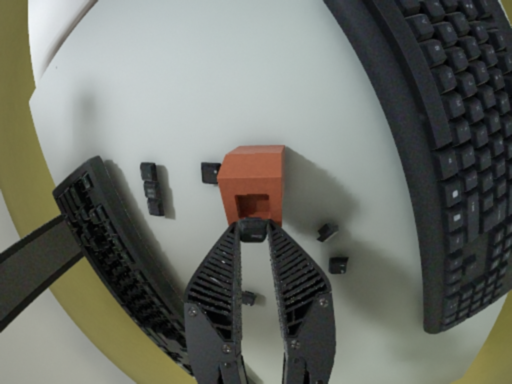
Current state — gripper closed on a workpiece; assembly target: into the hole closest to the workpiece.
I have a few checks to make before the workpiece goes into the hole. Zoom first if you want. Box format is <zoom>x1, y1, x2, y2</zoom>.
<zoom>200, 160, 300, 260</zoom>
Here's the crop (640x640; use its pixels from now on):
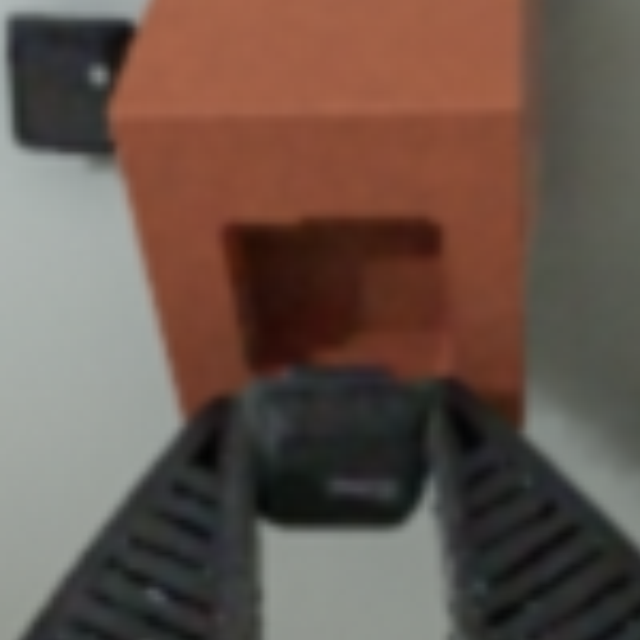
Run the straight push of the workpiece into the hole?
No. Swing the workpiece's tail end 8° left, pivoting on its leading end. Turn it 10° counterclockwise, as seen from its tail end. Move the workpiece 1 mm left and 10 mm closer to the camera. Then push it straight in.
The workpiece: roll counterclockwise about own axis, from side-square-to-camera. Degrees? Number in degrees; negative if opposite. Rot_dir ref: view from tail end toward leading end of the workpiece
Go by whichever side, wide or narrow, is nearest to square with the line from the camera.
-7
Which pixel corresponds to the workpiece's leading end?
[336, 402]
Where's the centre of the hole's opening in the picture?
[339, 302]
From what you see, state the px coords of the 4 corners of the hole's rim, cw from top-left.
[217, 221], [441, 219], [451, 376], [248, 375]
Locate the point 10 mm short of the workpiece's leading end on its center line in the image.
[341, 482]
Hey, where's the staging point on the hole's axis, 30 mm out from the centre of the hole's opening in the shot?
[302, 564]
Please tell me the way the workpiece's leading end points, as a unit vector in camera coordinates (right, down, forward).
[-0.05, -0.64, 0.77]
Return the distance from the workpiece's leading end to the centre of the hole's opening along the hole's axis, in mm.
3
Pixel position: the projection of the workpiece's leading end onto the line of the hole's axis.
[335, 326]
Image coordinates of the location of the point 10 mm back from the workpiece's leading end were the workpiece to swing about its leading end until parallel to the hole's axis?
[326, 482]
